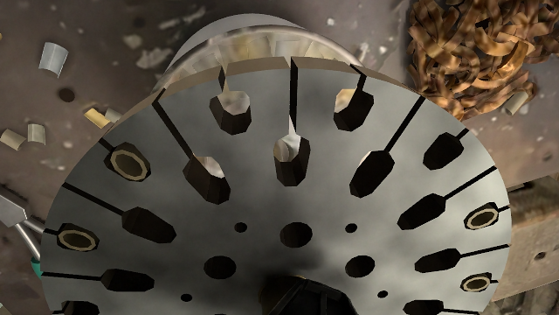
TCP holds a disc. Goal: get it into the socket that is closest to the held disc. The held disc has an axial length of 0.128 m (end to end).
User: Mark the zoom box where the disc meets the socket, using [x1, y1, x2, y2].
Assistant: [200, 80, 320, 200]
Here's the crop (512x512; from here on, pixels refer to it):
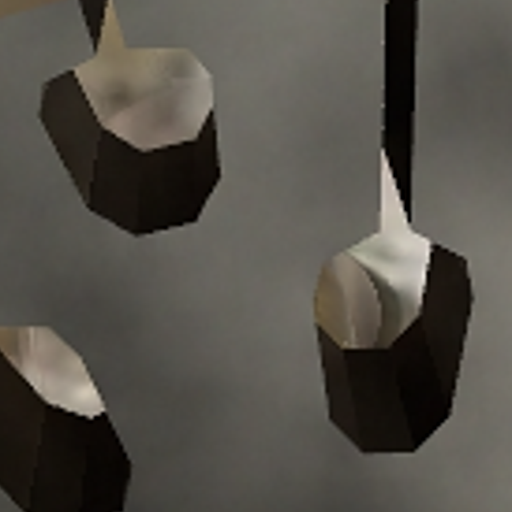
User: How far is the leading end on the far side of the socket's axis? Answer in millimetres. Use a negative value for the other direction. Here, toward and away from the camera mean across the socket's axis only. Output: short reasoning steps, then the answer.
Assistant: Leading end at [292, 305], socket at [298, 333]
Gap along the axis ≈ 3.3 mm
Pushed straight in, it lands at [288, 294]
Its miss has a component of 40.4 px to the near side
Scale that way ≈ 7.21 px/mm
Offset = 40.4 / 7.21 = 5.6 mm
So: -5.6
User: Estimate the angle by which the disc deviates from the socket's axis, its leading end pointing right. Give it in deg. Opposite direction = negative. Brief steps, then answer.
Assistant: Leading end at [292, 305]
30 mm back along its center line: [310, 435]
If it were straight, that would be at [331, 429]
The difference has a component of 22.4 px left
At about 9.83 px/mm, that's 22.4 / 9.83 = 2.3 mm
Its tail end leans asin(2.3 / 30) = 4° that way, so its leading end points right
So: 4
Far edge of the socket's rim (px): [324, 416]
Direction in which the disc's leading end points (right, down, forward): [-0.09, -0.46, 0.88]
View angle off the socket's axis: 28°
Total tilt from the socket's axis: 4°
